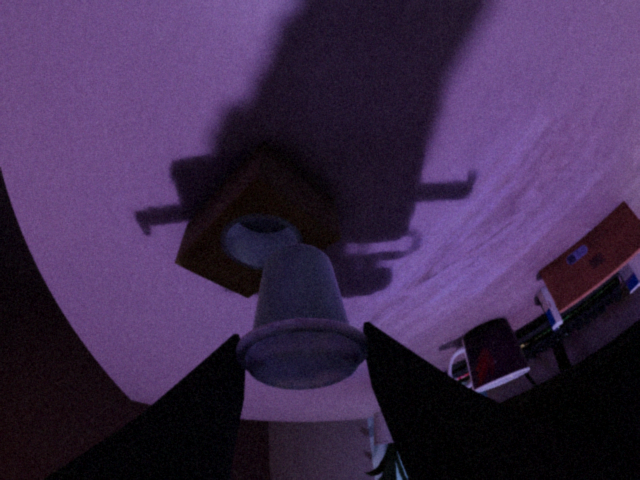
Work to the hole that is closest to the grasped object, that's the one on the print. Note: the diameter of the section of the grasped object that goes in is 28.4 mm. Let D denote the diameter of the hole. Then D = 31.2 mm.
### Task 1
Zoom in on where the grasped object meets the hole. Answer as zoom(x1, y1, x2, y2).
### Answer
zoom(130, 170, 410, 450)
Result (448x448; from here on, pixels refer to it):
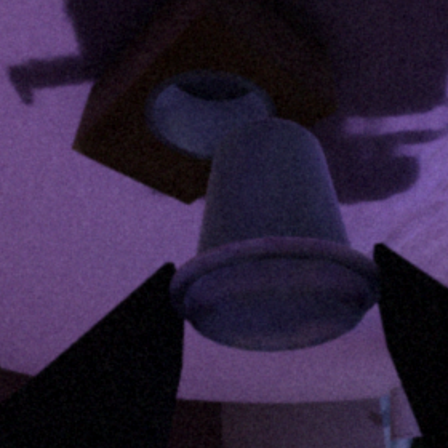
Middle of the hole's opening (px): [210, 119]
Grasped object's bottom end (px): [268, 154]
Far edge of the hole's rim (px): [211, 154]
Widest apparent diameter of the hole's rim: 115 px
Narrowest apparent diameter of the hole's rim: 77 px
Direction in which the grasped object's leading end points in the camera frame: [-0.09, -0.65, 0.76]
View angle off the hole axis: 49°
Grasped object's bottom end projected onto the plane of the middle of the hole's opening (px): [266, 100]
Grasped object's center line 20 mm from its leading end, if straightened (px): [271, 232]
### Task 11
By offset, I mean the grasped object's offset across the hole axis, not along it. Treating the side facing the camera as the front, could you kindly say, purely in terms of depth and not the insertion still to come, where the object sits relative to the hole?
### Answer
In front of it
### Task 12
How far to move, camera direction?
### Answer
8 mm away from the camera.
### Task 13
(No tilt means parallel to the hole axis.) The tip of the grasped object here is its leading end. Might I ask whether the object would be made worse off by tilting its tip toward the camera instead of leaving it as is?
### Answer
No
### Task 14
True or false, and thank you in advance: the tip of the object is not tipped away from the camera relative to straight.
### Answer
False
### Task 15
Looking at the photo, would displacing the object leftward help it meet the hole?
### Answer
Yes
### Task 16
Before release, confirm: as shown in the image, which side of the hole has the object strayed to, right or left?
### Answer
Right
